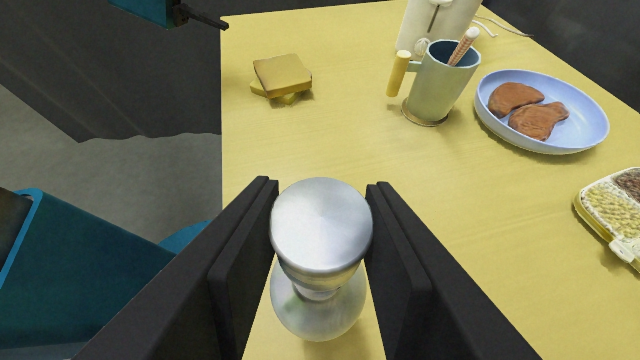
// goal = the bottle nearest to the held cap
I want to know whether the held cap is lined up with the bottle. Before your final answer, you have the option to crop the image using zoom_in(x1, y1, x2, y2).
zoom_in(240, 180, 390, 330)
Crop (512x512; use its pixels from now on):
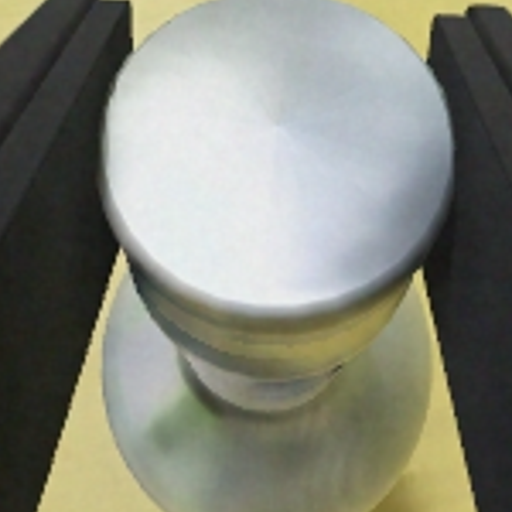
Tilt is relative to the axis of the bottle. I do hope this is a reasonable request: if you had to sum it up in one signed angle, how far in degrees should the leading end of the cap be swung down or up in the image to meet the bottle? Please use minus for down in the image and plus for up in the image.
+5°
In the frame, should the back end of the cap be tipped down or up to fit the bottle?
down
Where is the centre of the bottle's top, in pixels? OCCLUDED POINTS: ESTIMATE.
[267, 282]
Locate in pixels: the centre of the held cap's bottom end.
[271, 227]
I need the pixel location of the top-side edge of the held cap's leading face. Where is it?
[271, 102]
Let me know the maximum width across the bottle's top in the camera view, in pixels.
218 px
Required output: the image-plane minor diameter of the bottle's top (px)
205 px
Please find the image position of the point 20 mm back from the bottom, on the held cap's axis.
[276, 138]
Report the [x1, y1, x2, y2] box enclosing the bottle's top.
[164, 182, 370, 397]
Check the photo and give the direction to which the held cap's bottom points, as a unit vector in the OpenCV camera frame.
[-0.02, 0.60, 0.80]
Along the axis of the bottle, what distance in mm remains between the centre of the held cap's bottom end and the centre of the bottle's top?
Unclear when looking along the axis: about 17 to 28 mm. A side view would settle it.
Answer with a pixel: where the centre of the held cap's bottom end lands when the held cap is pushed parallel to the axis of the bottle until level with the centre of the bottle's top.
[270, 283]
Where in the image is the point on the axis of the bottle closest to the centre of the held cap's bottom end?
[268, 226]
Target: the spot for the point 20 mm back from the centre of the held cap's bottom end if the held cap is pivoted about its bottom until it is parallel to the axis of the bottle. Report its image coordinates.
[273, 157]
